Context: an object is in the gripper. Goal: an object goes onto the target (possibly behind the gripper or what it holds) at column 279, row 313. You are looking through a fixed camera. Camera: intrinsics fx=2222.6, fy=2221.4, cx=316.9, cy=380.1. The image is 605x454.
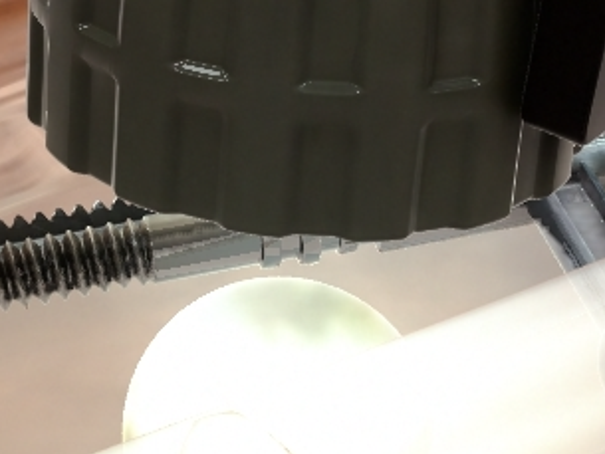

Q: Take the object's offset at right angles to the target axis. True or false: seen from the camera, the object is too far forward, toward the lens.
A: False
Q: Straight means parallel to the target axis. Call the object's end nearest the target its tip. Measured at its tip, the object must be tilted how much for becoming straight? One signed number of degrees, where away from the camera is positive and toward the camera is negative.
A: +10°
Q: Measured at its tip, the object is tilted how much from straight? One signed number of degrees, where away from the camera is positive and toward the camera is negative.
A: -10°
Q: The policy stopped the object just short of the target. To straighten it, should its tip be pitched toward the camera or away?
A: Its tip should be pitched away from the camera.
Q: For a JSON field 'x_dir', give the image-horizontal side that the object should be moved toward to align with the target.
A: left
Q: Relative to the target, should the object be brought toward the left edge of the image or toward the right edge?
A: It should be brought toward the left edge.
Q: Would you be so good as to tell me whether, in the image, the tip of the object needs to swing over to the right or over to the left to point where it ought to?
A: It needs to swing 4° over to the right.
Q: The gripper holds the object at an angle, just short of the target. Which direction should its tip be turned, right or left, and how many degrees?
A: Right, 4 degrees
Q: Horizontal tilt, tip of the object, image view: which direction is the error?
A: Left
